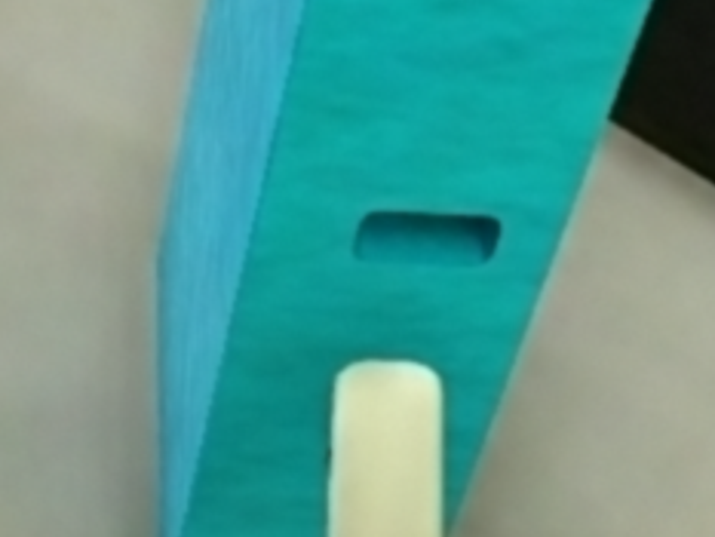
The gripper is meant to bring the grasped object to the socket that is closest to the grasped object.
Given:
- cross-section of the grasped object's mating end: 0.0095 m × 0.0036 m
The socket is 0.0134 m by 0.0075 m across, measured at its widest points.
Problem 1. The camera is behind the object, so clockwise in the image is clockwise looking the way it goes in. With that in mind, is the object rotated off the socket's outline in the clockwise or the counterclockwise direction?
It's rotated off in the counterclockwise direction.
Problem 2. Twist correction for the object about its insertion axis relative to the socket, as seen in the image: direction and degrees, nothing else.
clockwise 10°
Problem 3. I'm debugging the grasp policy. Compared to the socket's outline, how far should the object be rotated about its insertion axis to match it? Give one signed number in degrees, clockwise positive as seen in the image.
10°
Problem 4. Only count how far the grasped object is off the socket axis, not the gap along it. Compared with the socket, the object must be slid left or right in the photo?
Right
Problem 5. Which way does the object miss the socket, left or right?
left
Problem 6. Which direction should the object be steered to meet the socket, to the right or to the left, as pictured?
It should be steered to the right.
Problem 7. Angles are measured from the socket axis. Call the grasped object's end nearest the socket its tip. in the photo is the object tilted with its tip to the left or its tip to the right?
right
